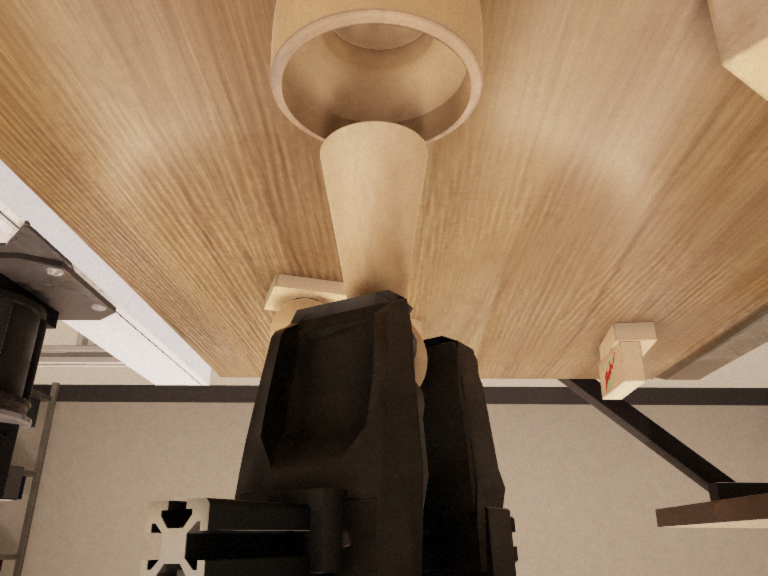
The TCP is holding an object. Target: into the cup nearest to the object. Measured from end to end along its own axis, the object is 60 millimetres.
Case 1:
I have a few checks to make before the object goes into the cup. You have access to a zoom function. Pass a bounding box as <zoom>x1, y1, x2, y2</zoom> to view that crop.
<zoom>190, 0, 600, 410</zoom>
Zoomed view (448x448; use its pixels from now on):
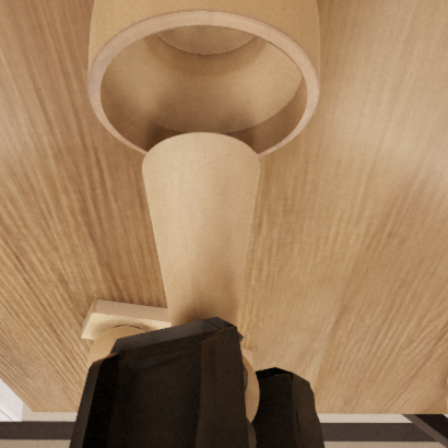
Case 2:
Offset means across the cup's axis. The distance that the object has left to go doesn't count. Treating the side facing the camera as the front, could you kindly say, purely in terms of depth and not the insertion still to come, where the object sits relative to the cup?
Behind it
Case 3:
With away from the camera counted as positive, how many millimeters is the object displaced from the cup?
8 mm
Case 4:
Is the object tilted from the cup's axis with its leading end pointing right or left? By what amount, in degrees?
2 deg left
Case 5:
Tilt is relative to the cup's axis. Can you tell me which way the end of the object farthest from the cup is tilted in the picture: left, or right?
Right
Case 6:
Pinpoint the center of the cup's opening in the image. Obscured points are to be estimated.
[203, 102]
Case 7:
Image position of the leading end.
[201, 168]
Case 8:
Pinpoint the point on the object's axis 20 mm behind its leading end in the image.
[202, 251]
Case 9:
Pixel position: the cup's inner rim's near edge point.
[205, 24]
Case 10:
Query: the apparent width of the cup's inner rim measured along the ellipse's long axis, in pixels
207
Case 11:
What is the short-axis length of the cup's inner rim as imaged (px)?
136
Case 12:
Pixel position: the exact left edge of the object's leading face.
[142, 168]
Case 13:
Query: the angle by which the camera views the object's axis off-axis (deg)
55
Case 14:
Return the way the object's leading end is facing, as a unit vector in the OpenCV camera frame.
[-0.02, -0.92, 0.39]
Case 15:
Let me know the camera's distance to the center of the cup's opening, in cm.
15.1 cm
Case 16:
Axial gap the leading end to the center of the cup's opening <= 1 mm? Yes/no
No
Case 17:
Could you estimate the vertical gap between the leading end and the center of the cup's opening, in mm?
11
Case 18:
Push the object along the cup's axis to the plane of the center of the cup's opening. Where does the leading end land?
[201, 126]
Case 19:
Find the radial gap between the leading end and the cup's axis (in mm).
8
